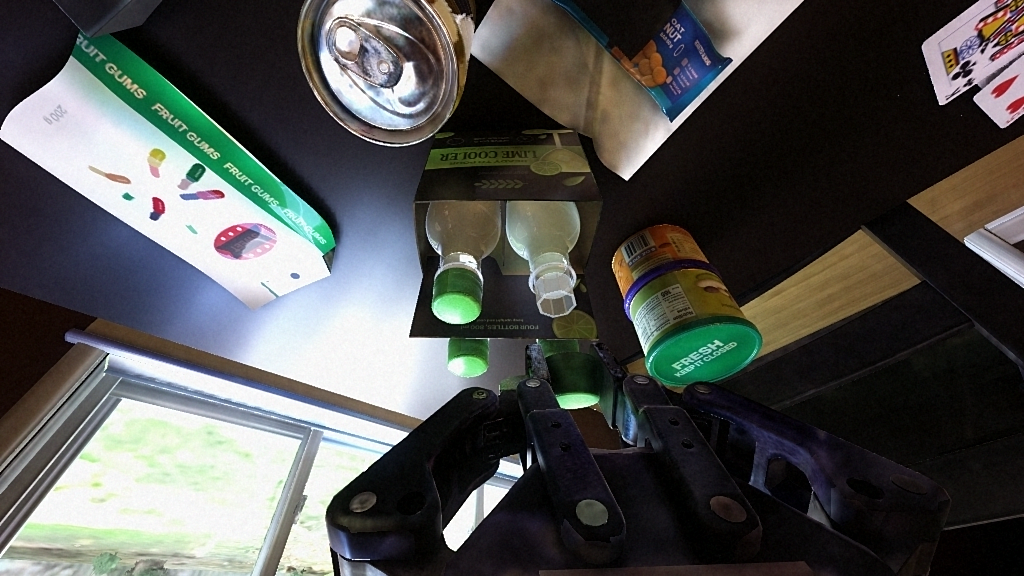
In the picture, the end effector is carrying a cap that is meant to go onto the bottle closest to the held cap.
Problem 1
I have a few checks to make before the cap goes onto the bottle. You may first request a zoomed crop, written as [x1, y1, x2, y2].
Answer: [470, 270, 650, 450]
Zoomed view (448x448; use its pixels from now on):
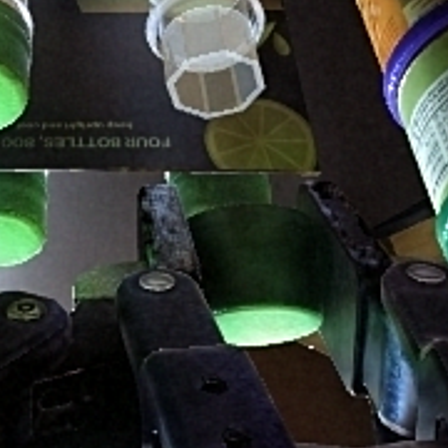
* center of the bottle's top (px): (215, 85)
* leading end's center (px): (241, 231)
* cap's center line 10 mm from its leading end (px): (248, 285)
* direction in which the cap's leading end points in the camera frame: [-0.03, -0.83, 0.55]
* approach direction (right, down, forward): [-0.04, -0.70, 0.71]
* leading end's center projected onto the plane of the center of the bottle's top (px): (217, 92)
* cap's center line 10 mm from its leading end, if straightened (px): (250, 280)
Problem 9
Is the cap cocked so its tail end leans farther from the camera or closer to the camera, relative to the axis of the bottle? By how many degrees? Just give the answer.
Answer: 11.9° farther
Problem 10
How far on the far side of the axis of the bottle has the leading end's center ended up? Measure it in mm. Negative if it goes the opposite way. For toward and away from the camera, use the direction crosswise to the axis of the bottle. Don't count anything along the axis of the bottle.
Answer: 2.2
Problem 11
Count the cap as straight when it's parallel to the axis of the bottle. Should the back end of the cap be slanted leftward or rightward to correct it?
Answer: It should be slanted rightward.
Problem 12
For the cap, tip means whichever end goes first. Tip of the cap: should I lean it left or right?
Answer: Left.
